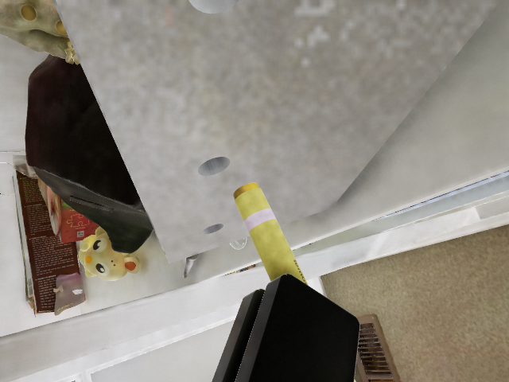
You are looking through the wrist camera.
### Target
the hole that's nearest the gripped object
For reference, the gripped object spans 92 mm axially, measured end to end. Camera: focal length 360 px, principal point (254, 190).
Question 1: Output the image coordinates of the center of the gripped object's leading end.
(244, 189)
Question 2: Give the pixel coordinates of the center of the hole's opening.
(214, 166)
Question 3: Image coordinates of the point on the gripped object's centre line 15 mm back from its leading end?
(268, 239)
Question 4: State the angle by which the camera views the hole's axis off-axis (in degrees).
63
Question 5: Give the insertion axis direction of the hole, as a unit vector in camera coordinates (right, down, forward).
[-0.36, -0.86, 0.35]
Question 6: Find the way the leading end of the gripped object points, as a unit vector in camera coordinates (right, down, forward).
[-0.41, -0.85, 0.32]
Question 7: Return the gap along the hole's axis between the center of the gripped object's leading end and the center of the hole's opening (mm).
9.5
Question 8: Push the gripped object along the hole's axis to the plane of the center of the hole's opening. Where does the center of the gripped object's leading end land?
(232, 159)
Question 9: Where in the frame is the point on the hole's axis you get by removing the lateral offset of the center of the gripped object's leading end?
(225, 196)
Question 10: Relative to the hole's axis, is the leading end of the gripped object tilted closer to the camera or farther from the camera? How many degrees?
2° closer
